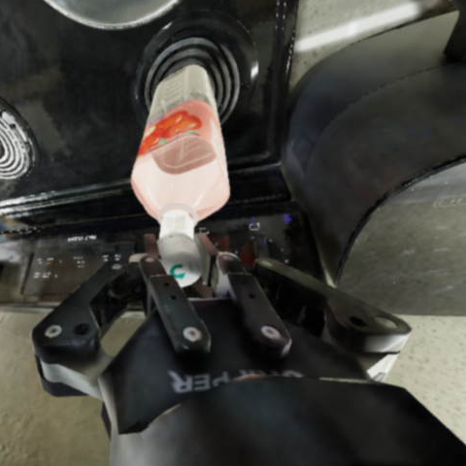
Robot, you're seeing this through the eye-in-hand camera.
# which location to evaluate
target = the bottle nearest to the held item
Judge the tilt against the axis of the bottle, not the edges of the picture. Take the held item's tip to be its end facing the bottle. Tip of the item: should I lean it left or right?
Right.
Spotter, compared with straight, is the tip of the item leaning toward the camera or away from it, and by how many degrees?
Away from the camera, 19°
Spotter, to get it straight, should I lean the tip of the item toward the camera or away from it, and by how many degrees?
Toward the camera, 19°
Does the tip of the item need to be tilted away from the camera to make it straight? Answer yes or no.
no
